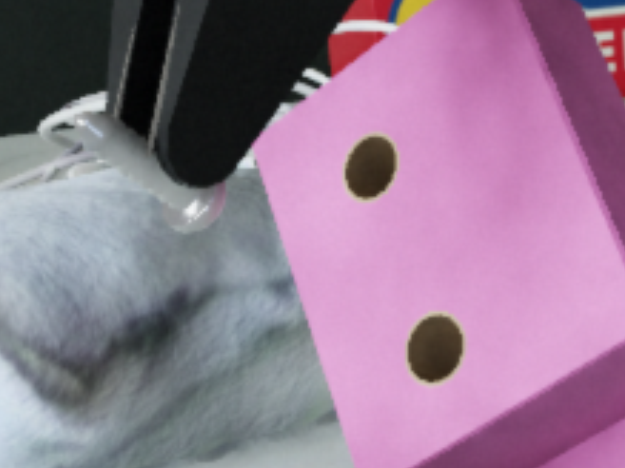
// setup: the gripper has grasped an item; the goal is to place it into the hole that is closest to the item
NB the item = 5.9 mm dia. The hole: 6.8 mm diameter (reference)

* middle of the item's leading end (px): (205, 205)
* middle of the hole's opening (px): (434, 348)
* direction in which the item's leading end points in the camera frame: [0.55, 0.37, 0.75]
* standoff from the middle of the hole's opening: 34.5 mm
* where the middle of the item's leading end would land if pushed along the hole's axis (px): (446, 287)

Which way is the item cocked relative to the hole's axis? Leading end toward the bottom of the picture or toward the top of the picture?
down
